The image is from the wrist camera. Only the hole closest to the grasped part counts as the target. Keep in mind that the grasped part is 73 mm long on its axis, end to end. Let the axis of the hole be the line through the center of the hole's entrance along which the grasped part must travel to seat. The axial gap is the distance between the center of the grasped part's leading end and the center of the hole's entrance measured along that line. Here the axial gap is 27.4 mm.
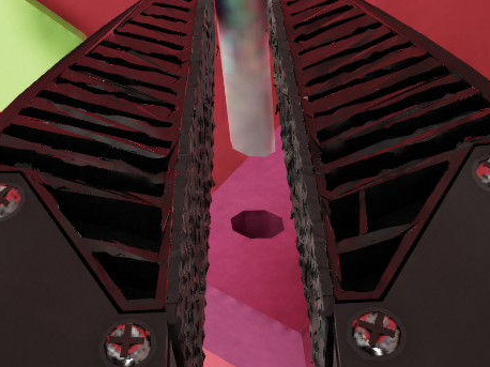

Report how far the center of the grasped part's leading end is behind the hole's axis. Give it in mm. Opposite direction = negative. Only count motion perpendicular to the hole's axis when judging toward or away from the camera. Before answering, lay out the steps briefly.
Leading end at [252, 145], hole at [257, 224]
Gap along the axis ≈ 27.4 mm
Pushed straight in, it lands at [267, 241]
Its miss has a component of 18.6 px toward the viewer
Scale that way ≈ 3.42 px/mm
Offset = 18.6 / 3.42 = 5.4 mm
So: -5.4
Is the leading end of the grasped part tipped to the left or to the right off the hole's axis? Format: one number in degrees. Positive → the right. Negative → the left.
-3
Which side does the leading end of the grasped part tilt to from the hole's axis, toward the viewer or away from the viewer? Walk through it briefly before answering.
Leading end at [252, 145]
30 mm back along its center line: [244, 29]
If it were straight, that would be at [232, 17]
The difference has a component of 12.8 px toward the viewer
At about 3.18 px/mm, that's 12.8 / 3.18 = 4.0 mm
Its back end leans asin(4.0 / 30) = 8° that way, so its leading end points away from the viewer
So: away
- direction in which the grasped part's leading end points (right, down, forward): [0.09, 0.70, 0.71]
